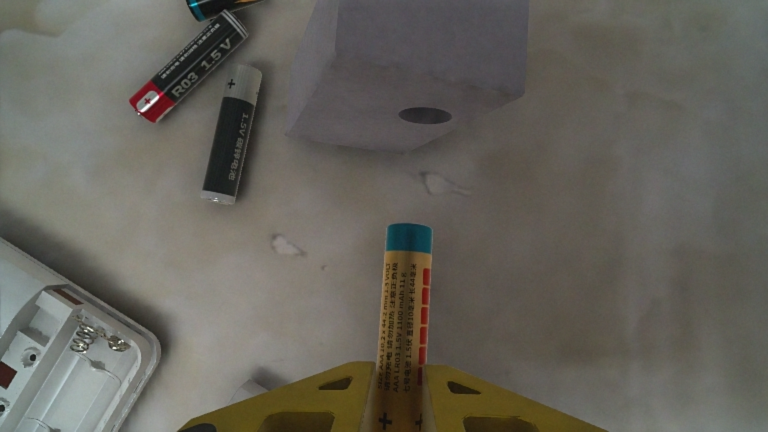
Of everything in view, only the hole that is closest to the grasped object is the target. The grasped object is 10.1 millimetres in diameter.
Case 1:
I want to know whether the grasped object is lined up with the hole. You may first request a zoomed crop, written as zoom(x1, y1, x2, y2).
zoom(150, 10, 570, 430)
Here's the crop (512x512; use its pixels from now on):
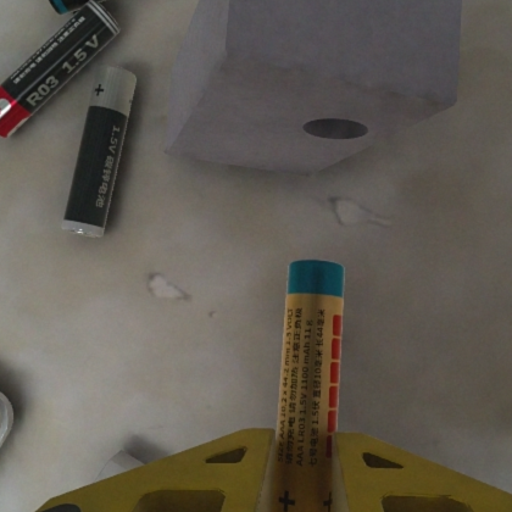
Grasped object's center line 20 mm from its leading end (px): (310, 376)
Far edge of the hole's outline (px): (334, 139)
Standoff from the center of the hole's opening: 25 mm
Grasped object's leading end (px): (316, 262)
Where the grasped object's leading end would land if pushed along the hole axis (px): (326, 125)
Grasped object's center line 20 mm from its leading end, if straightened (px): (308, 375)
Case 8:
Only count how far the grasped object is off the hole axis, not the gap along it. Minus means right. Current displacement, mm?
2 mm
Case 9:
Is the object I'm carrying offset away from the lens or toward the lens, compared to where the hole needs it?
It's offset toward the lens.
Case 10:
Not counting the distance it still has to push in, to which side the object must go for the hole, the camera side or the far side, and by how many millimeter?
To the far side, 2 mm.
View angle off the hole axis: 72.3°
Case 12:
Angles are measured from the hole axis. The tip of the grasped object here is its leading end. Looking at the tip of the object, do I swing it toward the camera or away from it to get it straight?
Toward
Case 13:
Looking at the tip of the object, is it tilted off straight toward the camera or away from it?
Away
